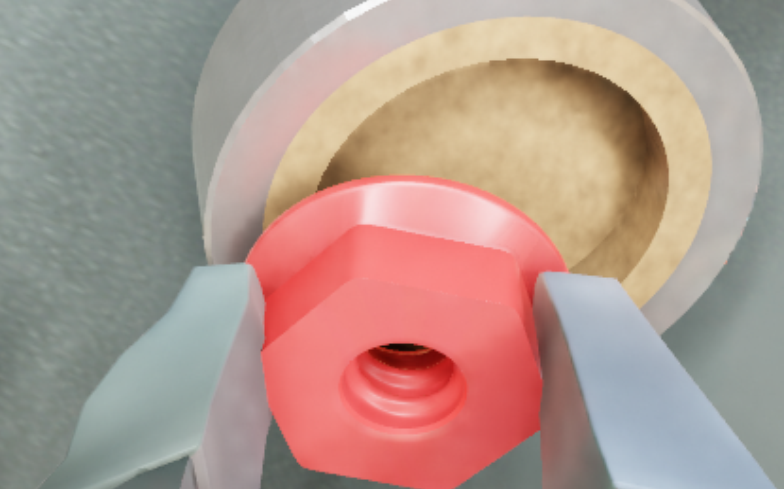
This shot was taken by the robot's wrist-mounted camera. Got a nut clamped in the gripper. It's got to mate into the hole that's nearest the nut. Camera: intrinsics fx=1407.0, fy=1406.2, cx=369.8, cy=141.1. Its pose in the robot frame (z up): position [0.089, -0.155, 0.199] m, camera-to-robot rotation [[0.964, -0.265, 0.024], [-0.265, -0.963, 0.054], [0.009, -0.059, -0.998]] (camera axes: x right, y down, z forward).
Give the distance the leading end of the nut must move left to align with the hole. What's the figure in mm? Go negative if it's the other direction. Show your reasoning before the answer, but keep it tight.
Leading end at (405, 306), hole at (491, 216)
Gap along the axis ≈ 6.6 mm
Pushed straight in, it lands at (393, 266)
Its miss has a component of 109.0 px left
Scale that way ≈ 9.08 px/mm
Offset = 109.0 / 9.08 = 12.0 mm
Answer: -12.0
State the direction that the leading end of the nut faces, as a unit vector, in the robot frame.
[0.21, 0.59, -0.78]
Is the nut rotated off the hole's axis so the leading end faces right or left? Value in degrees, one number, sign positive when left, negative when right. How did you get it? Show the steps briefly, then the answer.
Leading end at (405, 306)
10 mm back along its center line: (403, 373)
If it were straight, that would be at (424, 372)
The difference has a component of 20.3 px left
At about 9.87 px/mm, that's 20.3 / 9.87 = 2.1 mm
Its tail end leans asin(2.1 / 10) = 12° that way, so its leading end points right
Answer: -12
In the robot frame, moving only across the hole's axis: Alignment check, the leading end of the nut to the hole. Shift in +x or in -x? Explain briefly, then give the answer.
Move right ≈ 12.0 mm, along [1.00, 0.06, 0.05]
Move away from the camera ≈ -2.3 mm, along [0.08, -0.77, -0.64]
x: 12.0 × 1.0 + -2.3 × 0.08 = 11.8 mm
Answer: +x
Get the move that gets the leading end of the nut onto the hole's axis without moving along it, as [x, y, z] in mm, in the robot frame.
[11.8, 2.5, 2.1]
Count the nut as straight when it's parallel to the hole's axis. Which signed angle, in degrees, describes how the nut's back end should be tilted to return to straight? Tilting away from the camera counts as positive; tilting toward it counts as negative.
+4°
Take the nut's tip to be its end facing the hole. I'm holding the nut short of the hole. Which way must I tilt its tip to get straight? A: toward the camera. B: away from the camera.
A
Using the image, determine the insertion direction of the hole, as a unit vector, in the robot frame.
[0.00, 0.64, -0.77]
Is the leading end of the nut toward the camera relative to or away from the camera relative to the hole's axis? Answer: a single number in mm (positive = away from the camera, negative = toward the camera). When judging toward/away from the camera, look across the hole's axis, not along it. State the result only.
2.3
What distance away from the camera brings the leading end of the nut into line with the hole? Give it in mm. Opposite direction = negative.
-2.3
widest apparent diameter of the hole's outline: 370 px
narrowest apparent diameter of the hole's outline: 278 px
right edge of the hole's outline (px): (666, 156)
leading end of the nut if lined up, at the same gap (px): (506, 254)
